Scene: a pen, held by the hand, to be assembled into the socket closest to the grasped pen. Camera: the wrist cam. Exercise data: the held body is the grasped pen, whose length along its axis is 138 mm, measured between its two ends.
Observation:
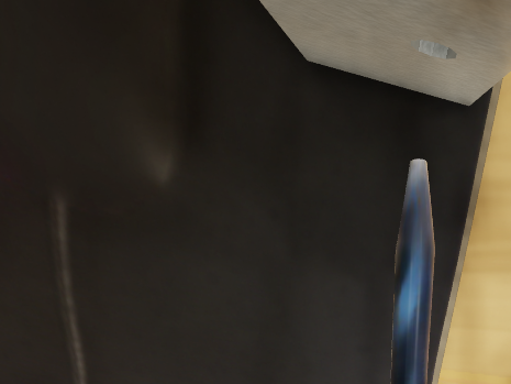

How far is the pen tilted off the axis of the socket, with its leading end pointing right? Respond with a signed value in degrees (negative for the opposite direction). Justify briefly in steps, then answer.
Leading end at (418, 161)
50 mm back along its center line: (413, 370)
If it were straight, that would be at (378, 351)
The difference has a component of 35.9 px right
At about 3.52 px/mm, that's 35.9 / 3.52 = 10.2 mm
Its tail end leans asin(10.2 / 50) = 12° that way, so its leading end points left
Final answer: -12
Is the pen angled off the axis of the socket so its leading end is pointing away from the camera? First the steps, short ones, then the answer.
If it were straight, the pen would be seen about 89° from end-on
It's seen about 72° from end-on
Its tail end leans 89 - 72 = 17° towards the camera, so its leading end points away from the camera
Final answer: Yes
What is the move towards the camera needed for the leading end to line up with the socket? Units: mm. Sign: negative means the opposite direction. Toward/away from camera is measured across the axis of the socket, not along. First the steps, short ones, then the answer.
Leading end at (418, 161), socket at (433, 49)
Gap along the axis ≈ 21.5 mm
Pushed straight in, it lands at (443, 44)
Its miss has a component of 8.1 px towards the camera
Scale that way ≈ 1.38 px/mm
Offset = 8.1 / 1.38 = 5.9 mm
Final answer: -5.9
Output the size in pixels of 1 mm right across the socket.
4.5
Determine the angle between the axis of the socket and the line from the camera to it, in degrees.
78°
